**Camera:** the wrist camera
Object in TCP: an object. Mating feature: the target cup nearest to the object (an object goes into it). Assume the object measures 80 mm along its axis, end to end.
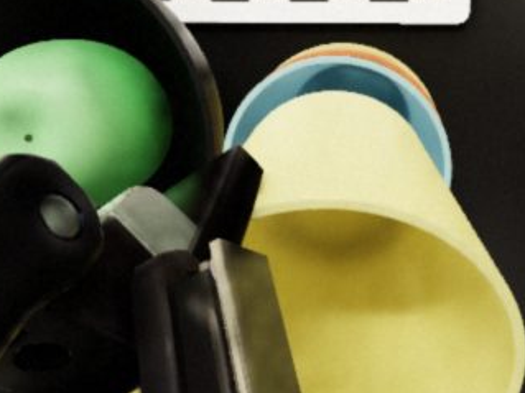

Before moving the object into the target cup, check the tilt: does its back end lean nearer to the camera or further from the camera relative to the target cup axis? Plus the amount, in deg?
9° further

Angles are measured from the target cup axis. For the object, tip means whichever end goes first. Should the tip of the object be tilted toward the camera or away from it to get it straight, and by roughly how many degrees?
Away from the camera, 9°

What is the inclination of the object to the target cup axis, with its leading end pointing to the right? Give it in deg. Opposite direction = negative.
-7

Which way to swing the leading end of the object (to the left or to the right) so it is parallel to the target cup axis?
right

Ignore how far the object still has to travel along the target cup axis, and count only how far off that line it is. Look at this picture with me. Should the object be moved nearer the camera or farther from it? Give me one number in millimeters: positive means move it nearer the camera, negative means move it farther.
-3.3 mm
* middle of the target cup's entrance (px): (336, 170)
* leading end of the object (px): (334, 175)
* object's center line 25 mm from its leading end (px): (332, 218)
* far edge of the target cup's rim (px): (307, 266)
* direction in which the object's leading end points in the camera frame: [-0.03, -0.38, 0.93]
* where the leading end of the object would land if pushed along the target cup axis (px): (338, 161)
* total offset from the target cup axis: 3.3 mm
